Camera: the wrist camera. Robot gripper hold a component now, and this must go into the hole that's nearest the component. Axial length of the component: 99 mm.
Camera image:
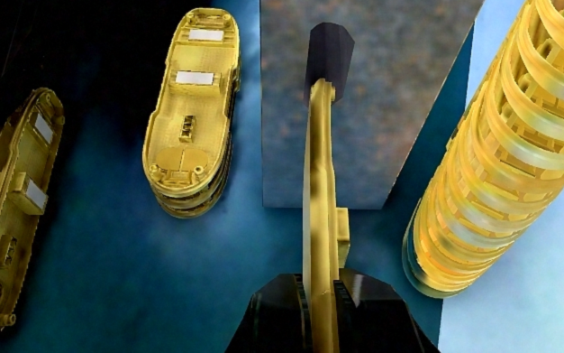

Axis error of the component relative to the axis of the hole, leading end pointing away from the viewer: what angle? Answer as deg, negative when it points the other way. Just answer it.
8
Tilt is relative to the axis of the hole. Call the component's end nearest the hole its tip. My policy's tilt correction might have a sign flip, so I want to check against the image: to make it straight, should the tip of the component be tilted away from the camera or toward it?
The tip should be tilted toward the camera.
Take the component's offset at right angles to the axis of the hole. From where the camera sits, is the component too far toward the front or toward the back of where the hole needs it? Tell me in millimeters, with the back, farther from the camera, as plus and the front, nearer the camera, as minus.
+9.9 mm
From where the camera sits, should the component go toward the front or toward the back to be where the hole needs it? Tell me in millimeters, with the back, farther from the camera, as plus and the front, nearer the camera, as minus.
-9.9 mm
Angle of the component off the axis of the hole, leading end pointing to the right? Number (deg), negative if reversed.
0
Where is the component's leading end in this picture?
[319, 96]
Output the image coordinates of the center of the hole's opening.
[327, 71]
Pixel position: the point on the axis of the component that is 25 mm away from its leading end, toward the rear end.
[321, 169]
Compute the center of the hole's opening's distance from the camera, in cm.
13.8 cm
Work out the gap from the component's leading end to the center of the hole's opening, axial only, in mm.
1.2
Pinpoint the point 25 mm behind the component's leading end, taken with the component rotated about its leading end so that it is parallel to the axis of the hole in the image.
[321, 177]
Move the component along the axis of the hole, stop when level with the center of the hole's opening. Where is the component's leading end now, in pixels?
[319, 93]
